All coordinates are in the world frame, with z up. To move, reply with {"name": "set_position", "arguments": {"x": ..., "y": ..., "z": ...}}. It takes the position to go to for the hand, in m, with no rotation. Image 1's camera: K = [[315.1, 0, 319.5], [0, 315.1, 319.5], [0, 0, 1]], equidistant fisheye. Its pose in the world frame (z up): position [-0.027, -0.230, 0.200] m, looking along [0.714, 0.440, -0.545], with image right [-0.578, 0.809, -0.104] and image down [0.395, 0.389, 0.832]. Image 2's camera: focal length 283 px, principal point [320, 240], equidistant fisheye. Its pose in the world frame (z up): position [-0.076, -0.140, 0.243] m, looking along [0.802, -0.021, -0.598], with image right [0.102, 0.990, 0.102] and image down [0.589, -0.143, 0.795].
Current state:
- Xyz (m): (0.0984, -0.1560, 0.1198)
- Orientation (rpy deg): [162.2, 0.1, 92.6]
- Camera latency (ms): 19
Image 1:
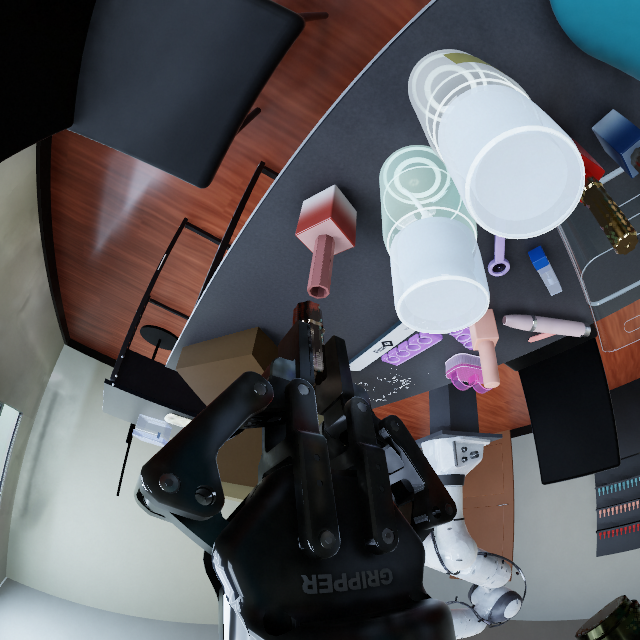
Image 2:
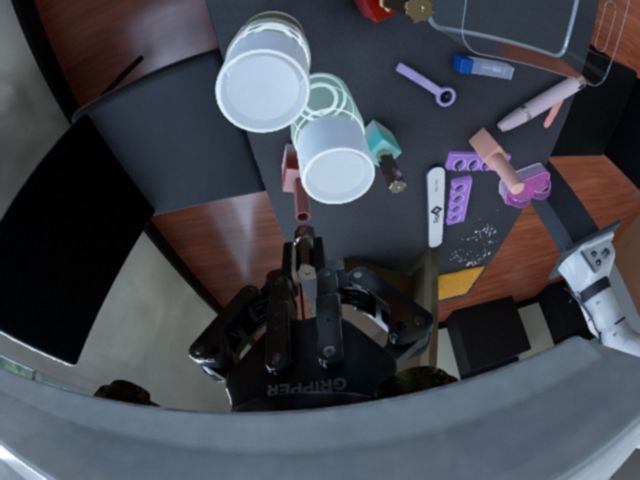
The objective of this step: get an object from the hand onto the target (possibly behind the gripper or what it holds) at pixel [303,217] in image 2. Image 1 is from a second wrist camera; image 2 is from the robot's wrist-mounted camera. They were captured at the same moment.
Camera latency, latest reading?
19 ms
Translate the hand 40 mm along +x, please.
{"name": "set_position", "arguments": {"x": 0.1384, "y": -0.1560, "z": 0.1198}}
